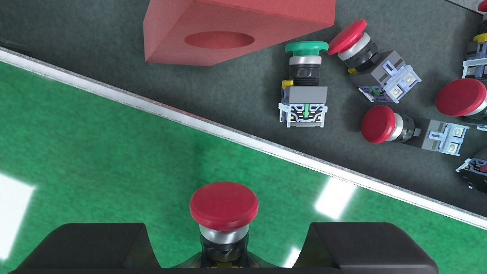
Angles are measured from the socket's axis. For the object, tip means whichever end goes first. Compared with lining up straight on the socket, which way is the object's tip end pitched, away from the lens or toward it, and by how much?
Toward the lens, 6.5°
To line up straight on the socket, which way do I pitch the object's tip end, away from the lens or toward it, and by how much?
Away from the lens, 6.5°
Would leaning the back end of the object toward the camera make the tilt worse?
No
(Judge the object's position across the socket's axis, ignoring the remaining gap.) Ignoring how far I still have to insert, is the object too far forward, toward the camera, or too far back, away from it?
It's too far forward.
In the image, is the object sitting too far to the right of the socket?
Yes
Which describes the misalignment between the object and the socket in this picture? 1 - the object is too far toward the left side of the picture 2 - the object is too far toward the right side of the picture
2
